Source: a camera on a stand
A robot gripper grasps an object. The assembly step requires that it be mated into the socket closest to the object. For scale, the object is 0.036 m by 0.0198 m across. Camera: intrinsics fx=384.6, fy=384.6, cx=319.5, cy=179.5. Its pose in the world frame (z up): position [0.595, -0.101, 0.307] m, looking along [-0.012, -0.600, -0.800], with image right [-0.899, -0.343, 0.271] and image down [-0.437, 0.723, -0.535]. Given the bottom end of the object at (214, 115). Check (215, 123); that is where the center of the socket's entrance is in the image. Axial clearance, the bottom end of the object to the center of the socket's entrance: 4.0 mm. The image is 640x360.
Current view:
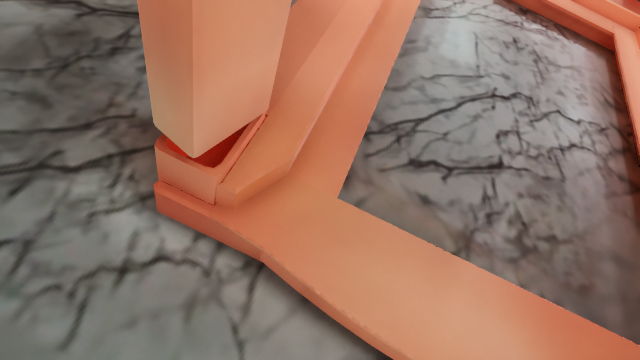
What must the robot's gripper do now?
Roll the object 18 degrees counterclockwise, as seen from its tail end. Shift the object 0.7 mm right. Then guide it straight in.
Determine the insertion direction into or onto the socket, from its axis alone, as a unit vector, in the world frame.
[0.00, 0.00, -1.00]
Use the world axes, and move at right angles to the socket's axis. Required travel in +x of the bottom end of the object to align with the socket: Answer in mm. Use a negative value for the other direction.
-0.7
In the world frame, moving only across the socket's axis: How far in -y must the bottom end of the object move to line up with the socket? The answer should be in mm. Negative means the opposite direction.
0.2
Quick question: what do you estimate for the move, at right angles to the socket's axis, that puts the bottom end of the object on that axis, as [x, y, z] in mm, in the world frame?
[-0.7, -0.2, 0.0]
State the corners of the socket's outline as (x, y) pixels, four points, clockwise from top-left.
(216, 81), (263, 104), (215, 172), (159, 145)
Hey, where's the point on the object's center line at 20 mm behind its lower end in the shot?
(216, 70)
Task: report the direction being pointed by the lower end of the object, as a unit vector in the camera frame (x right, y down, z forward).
[-0.26, 0.54, 0.80]
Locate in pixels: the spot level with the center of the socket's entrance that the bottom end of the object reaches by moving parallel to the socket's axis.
(213, 122)
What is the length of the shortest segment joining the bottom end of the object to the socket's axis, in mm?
0.7 mm
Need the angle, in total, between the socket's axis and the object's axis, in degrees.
1 degree
